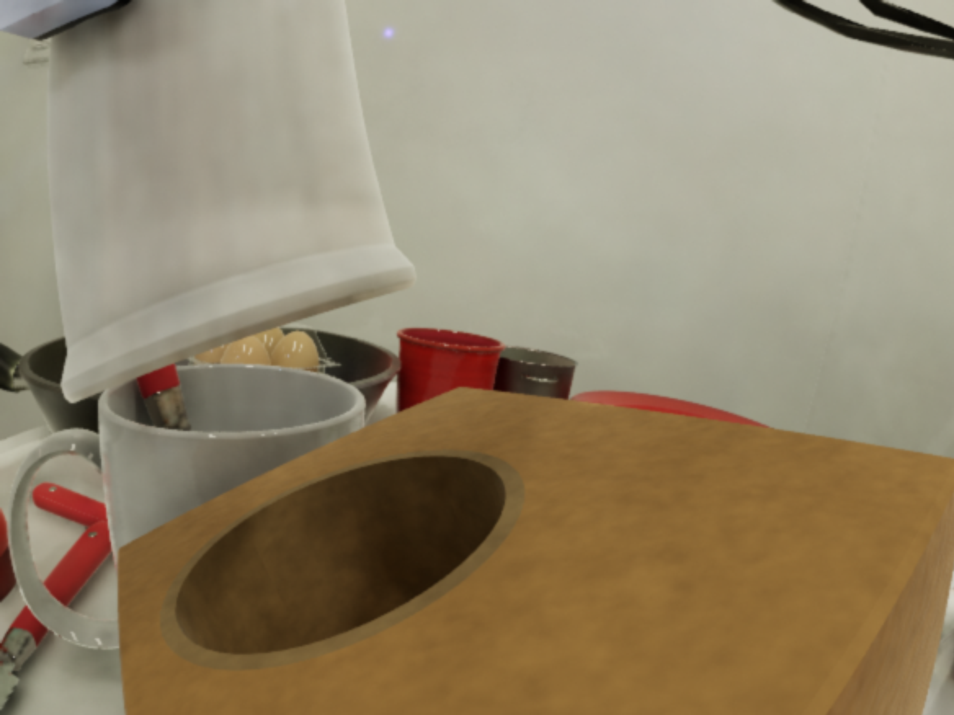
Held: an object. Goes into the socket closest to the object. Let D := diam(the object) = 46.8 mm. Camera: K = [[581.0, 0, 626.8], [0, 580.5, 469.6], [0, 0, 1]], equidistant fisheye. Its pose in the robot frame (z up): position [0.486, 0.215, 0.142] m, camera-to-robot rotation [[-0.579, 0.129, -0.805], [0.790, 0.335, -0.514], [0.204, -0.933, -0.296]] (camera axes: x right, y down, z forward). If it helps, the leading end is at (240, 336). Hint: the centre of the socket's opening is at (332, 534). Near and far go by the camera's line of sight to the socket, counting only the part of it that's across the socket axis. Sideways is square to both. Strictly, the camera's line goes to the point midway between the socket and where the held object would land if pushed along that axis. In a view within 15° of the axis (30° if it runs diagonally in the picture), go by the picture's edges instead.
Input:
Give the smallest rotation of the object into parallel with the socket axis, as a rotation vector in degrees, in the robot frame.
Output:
[-1, 2, 1]

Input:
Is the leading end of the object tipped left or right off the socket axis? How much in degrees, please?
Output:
left, 1 degree

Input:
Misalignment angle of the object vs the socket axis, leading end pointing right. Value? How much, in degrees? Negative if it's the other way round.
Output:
-1

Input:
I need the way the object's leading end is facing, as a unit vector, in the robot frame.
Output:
[-0.28, 0.22, -0.93]

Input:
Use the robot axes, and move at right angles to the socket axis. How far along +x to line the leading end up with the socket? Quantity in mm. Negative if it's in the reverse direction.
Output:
-2.3

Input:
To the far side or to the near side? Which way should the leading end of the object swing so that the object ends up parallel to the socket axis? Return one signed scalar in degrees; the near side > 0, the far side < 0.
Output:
-1
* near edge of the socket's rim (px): (375, 619)
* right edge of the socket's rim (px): (488, 466)
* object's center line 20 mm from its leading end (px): (209, 181)
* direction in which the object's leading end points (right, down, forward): [0.15, 0.91, 0.38]
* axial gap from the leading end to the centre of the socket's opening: 28.5 mm
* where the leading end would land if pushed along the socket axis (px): (311, 539)
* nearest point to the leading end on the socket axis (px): (262, 328)
